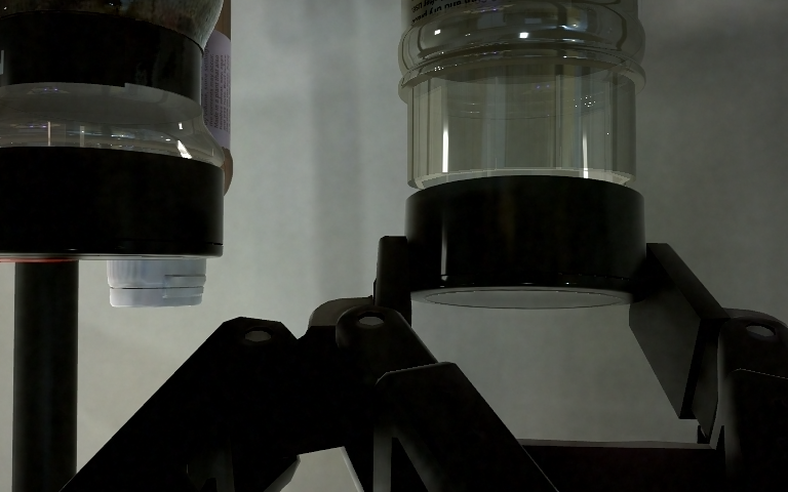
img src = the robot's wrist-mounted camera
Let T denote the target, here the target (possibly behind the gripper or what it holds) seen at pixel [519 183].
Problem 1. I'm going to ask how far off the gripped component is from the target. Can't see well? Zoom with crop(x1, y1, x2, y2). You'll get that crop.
crop(370, 40, 760, 430)
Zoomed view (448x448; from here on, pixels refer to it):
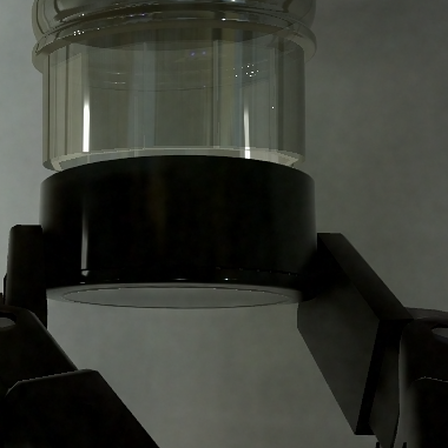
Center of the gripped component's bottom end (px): (173, 189)
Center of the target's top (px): (170, 165)
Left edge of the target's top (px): (49, 167)
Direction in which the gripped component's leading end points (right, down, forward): [0.03, -0.99, 0.17]
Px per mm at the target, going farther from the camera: 0.6
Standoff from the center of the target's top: 4.5 mm
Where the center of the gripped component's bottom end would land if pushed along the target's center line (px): (173, 167)
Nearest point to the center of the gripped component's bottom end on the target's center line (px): (171, 187)
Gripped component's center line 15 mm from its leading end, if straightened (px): (173, 263)
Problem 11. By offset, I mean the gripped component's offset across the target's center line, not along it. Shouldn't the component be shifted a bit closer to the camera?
Yes
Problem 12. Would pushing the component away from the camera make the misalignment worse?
Yes
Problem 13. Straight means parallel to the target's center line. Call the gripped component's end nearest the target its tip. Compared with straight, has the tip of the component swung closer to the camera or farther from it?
farther
